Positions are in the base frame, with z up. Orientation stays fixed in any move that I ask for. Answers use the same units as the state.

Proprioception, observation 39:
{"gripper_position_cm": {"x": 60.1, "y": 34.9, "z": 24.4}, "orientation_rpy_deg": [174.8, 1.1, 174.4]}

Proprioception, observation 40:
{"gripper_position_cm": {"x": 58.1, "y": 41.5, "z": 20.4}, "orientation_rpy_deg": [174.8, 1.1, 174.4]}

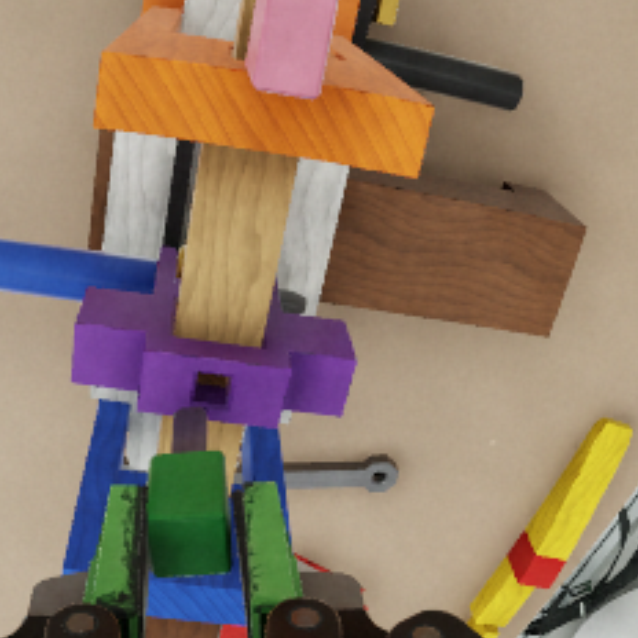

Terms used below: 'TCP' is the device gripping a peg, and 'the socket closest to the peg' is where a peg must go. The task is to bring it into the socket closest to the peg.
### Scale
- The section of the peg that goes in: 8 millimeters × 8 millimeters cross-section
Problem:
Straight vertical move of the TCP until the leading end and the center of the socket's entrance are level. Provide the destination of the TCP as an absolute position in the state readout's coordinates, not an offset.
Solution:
{"x": 58.1, "y": 41.5, "z": 20.3}
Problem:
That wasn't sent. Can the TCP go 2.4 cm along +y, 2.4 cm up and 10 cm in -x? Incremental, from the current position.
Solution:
{"x": -10.0, "y": 2.4, "z": 2.4}
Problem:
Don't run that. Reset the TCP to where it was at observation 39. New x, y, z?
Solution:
{"x": 60.1, "y": 34.9, "z": 24.4}
